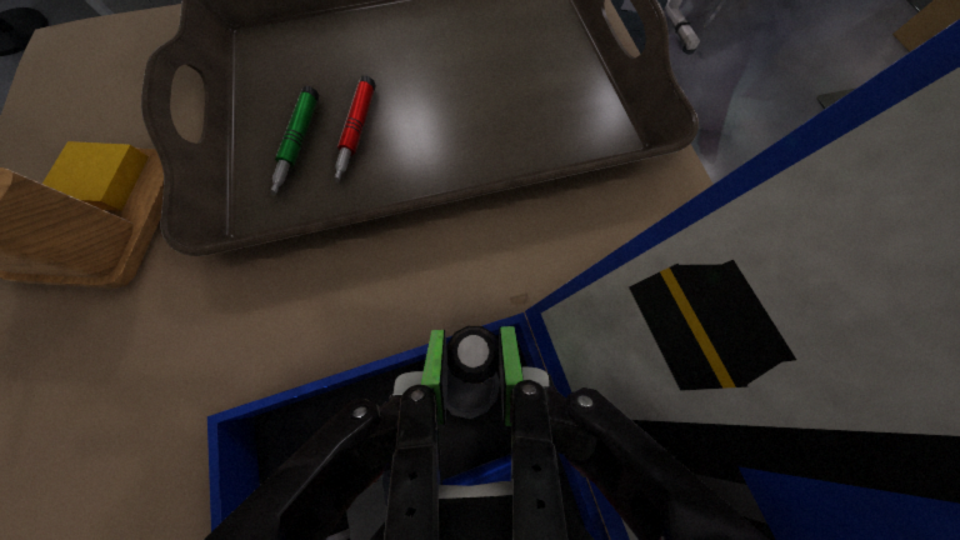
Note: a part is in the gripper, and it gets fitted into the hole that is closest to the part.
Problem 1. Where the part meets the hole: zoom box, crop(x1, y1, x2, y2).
crop(390, 290, 550, 450)
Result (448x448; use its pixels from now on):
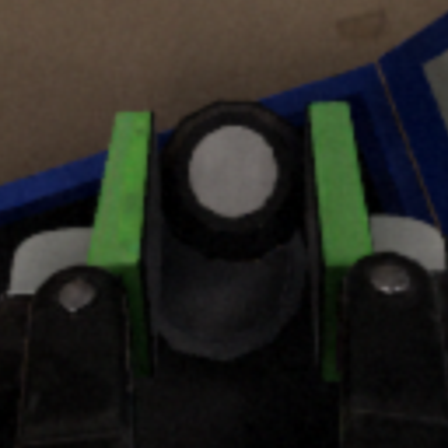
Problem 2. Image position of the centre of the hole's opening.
(218, 263)
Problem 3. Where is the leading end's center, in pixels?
(235, 187)
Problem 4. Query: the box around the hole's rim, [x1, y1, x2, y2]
[147, 188, 290, 341]
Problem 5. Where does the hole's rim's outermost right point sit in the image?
(291, 263)
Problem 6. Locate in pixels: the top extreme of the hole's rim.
(219, 187)
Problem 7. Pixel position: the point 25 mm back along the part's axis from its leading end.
(233, 171)
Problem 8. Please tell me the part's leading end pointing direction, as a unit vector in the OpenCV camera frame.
[0.00, 0.38, 0.93]
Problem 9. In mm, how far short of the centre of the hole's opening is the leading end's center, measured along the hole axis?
Hard to tell when looking along the axis: probably 15 to 36 mm. A side view would help.
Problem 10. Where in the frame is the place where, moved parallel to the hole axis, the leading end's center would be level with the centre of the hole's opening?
(238, 193)
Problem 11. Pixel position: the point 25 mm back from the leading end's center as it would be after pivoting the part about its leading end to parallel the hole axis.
(232, 180)
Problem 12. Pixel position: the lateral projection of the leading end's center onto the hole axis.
(213, 267)
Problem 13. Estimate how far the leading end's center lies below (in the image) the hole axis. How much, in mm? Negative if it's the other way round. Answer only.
-14.8
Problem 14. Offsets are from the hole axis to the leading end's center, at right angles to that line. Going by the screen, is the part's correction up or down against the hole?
The correction is down on the screen.
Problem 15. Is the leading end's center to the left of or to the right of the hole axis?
right
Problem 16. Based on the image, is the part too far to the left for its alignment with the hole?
No
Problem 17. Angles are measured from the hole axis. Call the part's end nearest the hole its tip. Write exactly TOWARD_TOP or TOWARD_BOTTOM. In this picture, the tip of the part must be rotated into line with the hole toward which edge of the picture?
TOWARD_TOP
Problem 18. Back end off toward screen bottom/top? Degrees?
Toward screen top, 3°
